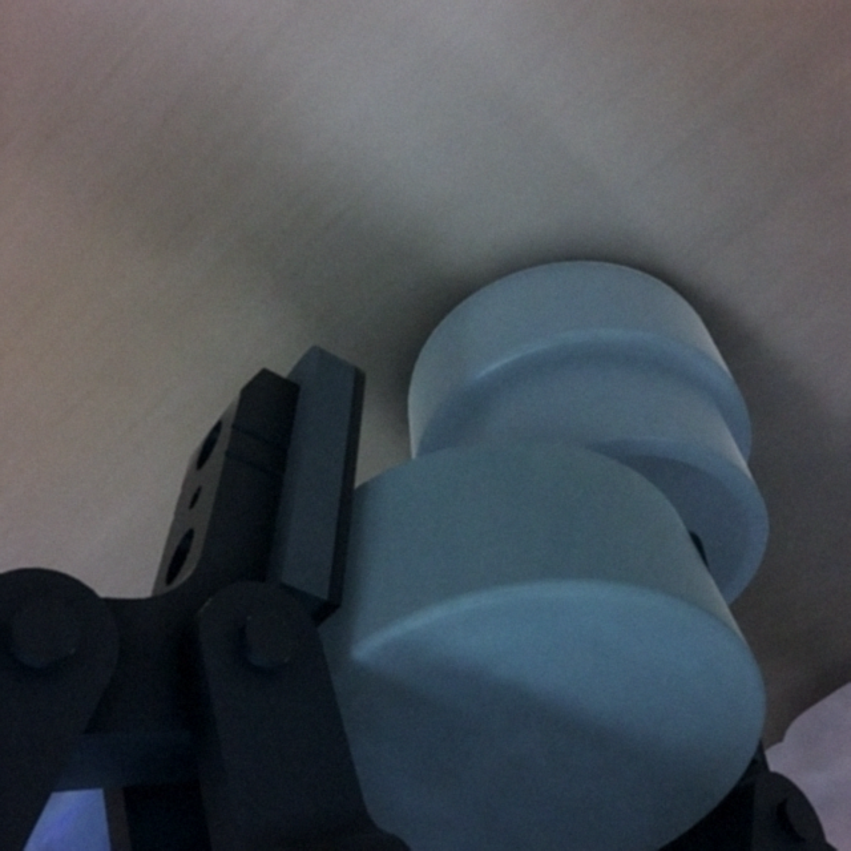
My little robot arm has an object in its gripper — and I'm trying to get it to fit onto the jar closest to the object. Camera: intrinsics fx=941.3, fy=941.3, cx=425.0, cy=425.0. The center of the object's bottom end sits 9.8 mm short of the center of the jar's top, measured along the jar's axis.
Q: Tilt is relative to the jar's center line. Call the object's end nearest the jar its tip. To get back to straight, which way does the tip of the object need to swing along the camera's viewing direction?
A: Toward the camera
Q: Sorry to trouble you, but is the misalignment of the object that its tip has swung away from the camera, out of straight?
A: Yes
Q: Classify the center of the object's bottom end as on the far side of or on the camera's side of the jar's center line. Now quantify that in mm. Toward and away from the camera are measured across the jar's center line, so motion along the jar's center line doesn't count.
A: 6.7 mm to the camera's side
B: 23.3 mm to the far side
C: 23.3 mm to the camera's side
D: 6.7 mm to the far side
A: A
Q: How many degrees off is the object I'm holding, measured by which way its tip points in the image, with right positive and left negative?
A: -4°
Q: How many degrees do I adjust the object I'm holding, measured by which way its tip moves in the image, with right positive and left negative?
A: 4°
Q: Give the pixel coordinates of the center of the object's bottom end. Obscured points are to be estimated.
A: [486, 610]
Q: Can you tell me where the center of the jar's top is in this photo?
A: [608, 561]
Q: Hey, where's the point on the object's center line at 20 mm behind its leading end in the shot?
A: [518, 743]
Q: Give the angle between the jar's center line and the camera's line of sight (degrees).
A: 49°
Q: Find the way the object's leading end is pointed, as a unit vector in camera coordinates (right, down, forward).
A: [-0.12, -0.57, 0.81]
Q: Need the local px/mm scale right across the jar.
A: 7.4
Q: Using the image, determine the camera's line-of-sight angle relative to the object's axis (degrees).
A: 47°
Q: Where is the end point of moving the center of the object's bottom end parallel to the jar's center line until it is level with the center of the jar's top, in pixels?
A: [478, 553]
